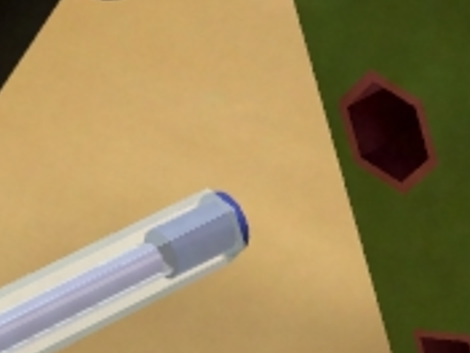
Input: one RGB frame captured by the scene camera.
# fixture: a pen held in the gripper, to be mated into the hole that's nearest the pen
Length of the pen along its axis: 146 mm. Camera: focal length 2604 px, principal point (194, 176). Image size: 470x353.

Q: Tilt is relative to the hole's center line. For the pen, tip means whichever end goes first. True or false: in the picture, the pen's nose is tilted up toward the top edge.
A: False
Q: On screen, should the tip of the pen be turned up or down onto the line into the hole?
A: up
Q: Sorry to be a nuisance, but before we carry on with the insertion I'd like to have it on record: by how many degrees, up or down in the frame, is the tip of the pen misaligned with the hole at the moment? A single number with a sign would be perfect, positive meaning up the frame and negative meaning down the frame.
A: -2°
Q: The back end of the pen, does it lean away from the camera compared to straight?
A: Yes
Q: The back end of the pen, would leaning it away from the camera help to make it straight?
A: No
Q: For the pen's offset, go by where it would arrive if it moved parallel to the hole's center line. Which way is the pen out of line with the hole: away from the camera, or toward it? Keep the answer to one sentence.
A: It is out of line away from the camera.
